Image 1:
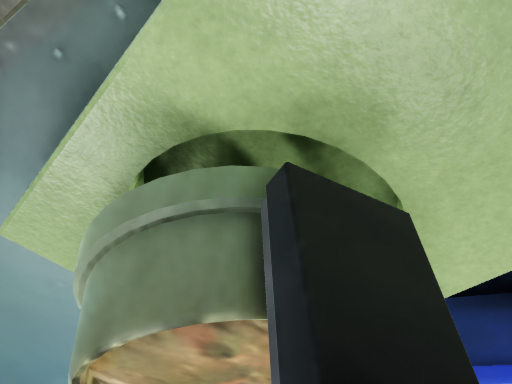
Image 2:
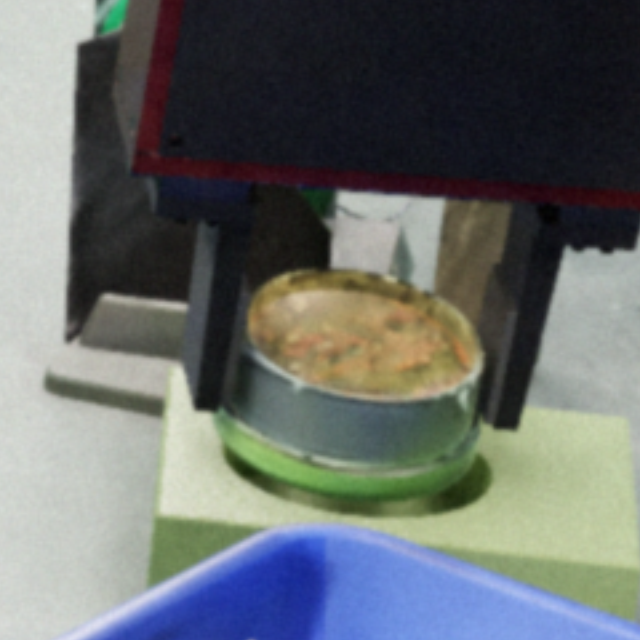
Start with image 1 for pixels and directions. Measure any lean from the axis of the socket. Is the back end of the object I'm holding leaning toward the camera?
No.
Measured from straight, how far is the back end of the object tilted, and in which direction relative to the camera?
3°, away from the camera
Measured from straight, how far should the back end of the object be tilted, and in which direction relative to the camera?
3°, toward the camera
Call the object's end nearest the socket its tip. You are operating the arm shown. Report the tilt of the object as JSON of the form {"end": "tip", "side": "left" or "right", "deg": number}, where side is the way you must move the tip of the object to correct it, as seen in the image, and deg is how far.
{"end": "tip", "side": "right", "deg": 10}
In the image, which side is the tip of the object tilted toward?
Left
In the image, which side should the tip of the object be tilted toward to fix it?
Right
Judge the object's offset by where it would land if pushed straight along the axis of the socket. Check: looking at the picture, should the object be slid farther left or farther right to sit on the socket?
Farther right
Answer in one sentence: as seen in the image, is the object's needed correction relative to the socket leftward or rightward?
Its needed correction is rightward.
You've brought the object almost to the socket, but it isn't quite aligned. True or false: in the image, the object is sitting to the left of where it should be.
True
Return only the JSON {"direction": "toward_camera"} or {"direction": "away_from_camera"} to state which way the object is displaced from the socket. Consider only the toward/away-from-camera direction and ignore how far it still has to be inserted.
{"direction": "away_from_camera"}
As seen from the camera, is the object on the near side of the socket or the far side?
far
